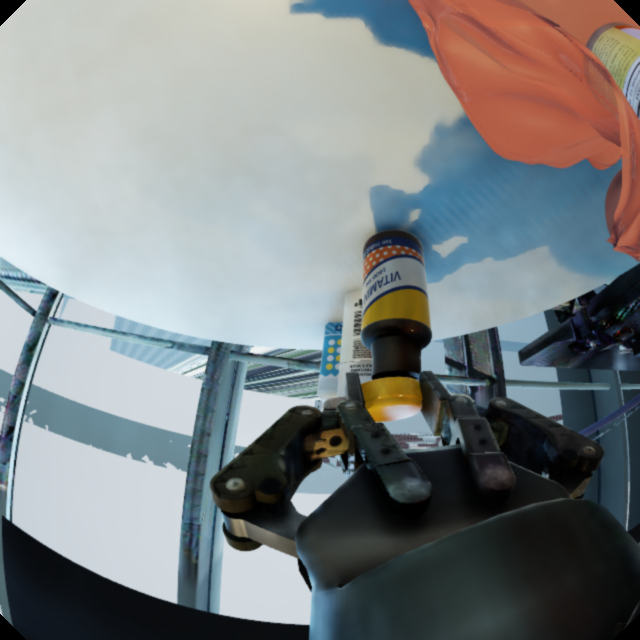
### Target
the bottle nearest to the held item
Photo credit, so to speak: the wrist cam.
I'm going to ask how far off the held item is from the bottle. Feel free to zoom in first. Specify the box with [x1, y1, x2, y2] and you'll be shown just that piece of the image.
[330, 340, 460, 470]
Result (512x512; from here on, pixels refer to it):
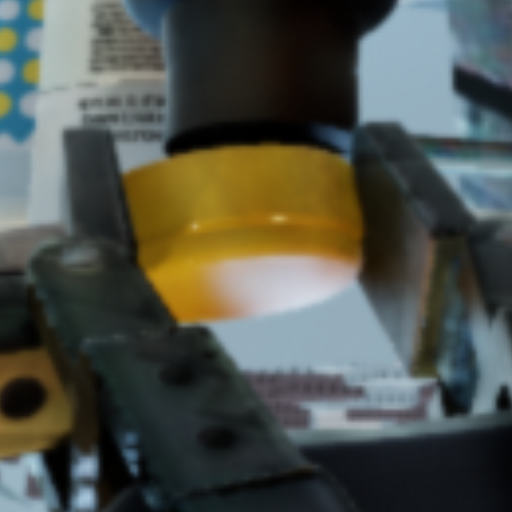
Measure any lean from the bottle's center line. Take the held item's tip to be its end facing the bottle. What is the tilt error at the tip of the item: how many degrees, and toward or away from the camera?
5° away from the camera
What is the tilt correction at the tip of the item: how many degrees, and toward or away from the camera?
5° toward the camera
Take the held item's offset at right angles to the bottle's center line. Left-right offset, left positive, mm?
6 mm
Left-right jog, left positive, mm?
-6 mm
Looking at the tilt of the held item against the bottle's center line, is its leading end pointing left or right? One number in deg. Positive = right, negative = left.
-8
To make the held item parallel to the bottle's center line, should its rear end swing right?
No
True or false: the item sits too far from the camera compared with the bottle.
False
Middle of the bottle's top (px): x=261, y=150
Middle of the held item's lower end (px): x=223, y=195
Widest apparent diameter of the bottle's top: 197 px
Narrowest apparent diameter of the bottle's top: 55 px
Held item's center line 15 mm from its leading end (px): x=233, y=291
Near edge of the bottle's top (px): x=263, y=120
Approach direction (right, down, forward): [0.10, -0.89, 0.44]
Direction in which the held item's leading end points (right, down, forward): [-0.01, -0.84, 0.54]
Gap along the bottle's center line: 10 mm
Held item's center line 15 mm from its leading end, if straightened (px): x=219, y=293
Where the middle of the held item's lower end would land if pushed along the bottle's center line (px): x=225, y=134
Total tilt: 9 deg
